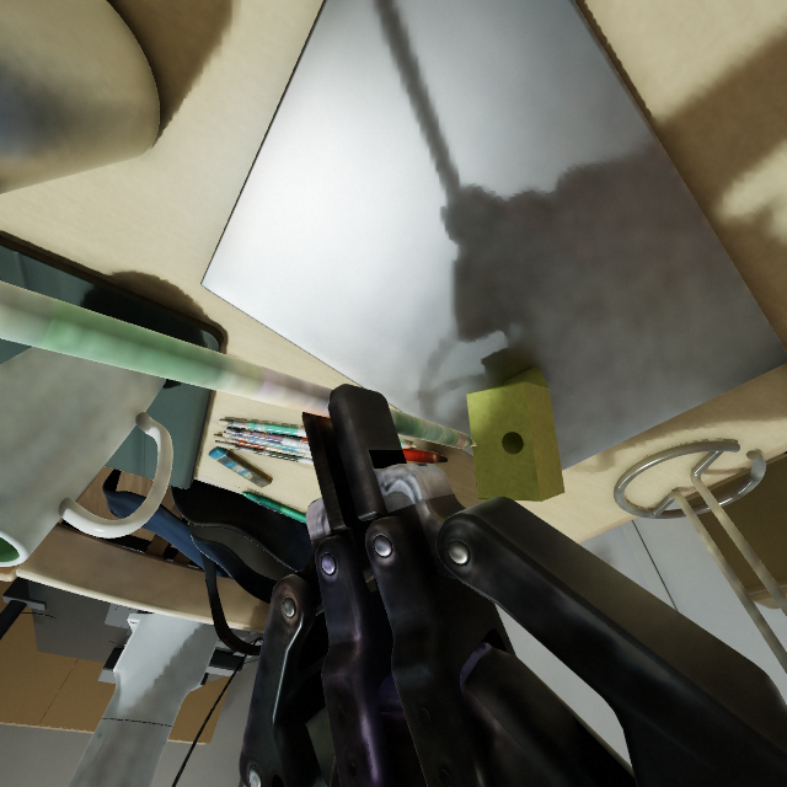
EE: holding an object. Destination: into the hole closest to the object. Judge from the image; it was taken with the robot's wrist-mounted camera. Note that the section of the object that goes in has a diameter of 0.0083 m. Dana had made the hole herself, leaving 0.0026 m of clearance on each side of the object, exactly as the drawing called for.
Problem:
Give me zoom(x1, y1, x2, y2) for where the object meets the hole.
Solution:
zoom(430, 390, 560, 520)
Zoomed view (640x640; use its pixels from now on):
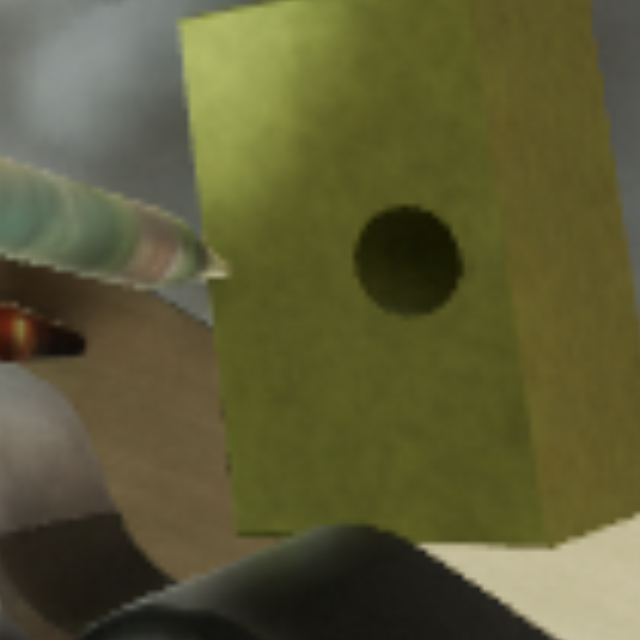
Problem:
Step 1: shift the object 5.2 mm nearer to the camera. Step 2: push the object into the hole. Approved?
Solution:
No. Tilt the object's rear end 8 degrees toward the bottom of the picture and 7 degrees further from the camera, pivoting on its leading end. Then make that move, and push it straight in.
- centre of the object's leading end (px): (224, 269)
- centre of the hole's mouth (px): (406, 261)
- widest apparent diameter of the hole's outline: 114 px
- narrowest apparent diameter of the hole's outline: 104 px
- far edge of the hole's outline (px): (354, 263)
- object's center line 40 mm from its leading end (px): (42, 217)
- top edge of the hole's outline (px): (400, 205)
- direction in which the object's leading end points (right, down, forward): [0.60, 0.23, 0.77]
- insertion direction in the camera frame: [0.69, 0.08, 0.72]
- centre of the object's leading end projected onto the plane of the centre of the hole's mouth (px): (366, 262)
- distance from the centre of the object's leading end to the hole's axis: 5.2 mm
